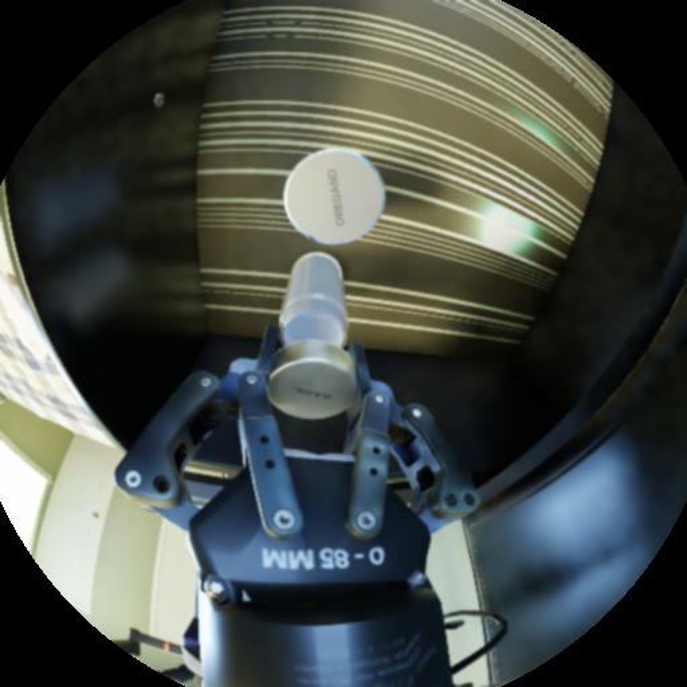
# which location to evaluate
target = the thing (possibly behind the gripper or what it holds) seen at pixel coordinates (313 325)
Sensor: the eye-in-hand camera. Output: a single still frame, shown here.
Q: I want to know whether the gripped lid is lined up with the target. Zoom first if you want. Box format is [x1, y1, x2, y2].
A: [240, 290, 400, 450]
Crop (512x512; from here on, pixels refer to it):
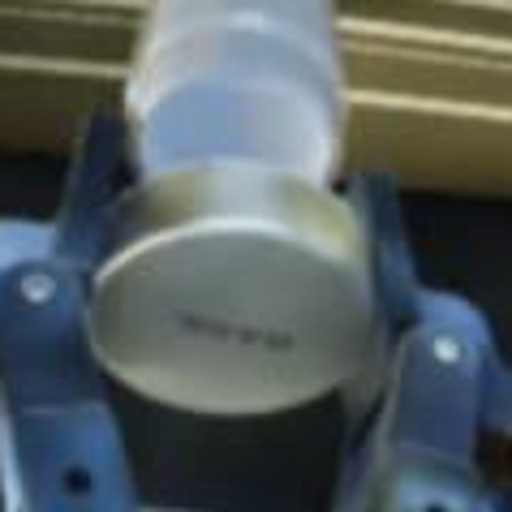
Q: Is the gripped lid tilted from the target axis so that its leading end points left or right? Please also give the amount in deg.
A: 1° left
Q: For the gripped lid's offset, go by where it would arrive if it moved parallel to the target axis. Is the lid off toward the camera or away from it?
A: away
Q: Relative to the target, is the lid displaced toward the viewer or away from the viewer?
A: Away from the viewer
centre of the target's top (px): (236, 115)
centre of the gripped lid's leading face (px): (231, 267)
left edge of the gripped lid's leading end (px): (93, 262)
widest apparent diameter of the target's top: 219 px
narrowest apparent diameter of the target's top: 176 px
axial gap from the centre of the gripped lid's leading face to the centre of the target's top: 37.1 mm
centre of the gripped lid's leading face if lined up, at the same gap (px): (229, 254)
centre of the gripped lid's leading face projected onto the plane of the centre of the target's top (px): (237, 128)
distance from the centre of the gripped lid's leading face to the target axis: 3.1 mm
